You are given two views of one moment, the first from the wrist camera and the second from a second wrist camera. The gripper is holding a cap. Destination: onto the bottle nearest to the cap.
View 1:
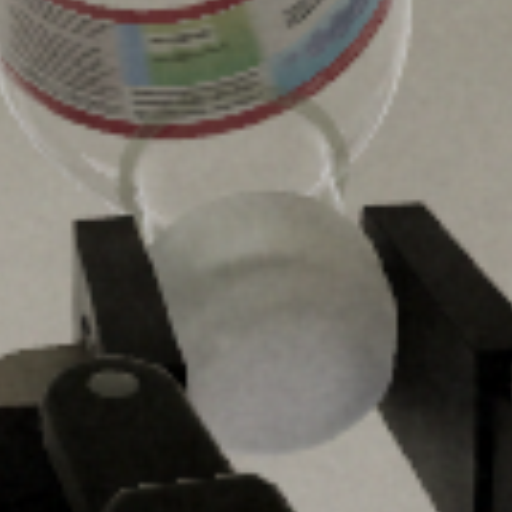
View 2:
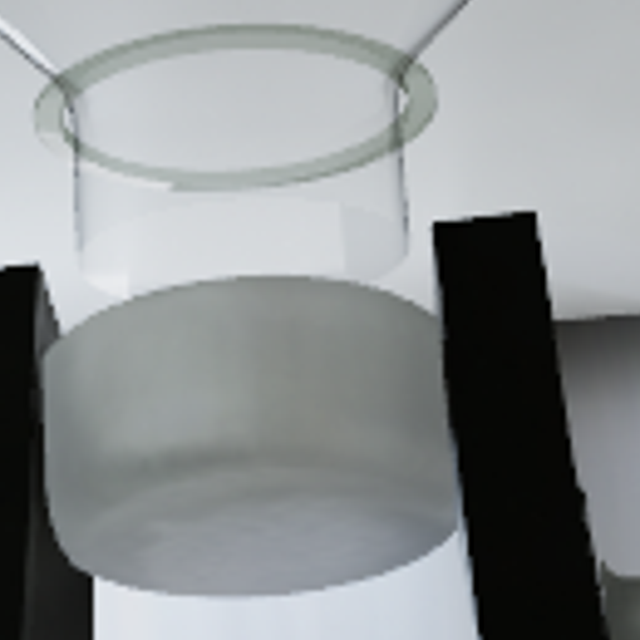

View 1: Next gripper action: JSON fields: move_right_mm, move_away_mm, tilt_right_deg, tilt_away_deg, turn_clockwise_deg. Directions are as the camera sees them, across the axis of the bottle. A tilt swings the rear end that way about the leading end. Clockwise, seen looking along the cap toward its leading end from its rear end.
{"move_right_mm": 0.9, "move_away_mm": -2.0, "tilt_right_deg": -3, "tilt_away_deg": 8, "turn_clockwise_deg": 0}
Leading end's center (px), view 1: (252, 295)
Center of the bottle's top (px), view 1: (246, 236)
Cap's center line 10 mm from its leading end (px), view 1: (271, 353)
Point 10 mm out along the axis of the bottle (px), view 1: (261, 300)
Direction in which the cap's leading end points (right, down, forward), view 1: [-0.04, -0.44, 0.90]
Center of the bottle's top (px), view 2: (243, 257)
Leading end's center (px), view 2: (248, 369)
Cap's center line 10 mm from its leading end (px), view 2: (258, 511)
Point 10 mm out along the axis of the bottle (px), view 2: (252, 402)
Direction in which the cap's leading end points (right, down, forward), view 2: [-0.05, -0.85, 0.52]
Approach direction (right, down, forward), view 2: [-0.05, -0.92, 0.39]
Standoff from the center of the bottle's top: 7.1 mm
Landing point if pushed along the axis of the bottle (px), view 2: (242, 268)
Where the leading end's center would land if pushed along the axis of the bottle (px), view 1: (242, 250)
